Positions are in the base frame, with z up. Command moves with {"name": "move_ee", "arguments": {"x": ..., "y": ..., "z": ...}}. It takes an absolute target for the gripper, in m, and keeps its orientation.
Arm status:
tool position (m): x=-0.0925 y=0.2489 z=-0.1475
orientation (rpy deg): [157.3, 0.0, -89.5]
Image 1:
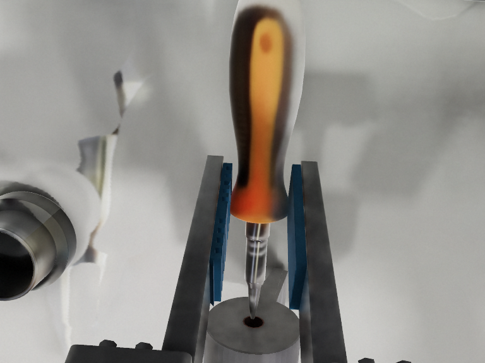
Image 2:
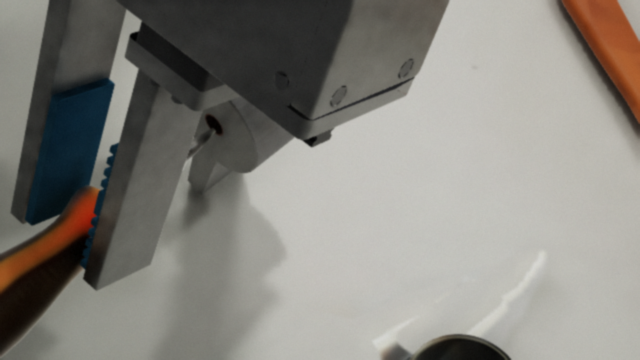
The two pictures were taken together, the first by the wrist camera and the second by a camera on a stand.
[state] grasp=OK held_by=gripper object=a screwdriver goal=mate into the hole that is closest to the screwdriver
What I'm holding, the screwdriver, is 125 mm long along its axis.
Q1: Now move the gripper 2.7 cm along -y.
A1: {"name": "move_ee", "arguments": {"x": -0.0925, "y": 0.2219, "z": -0.1475}}
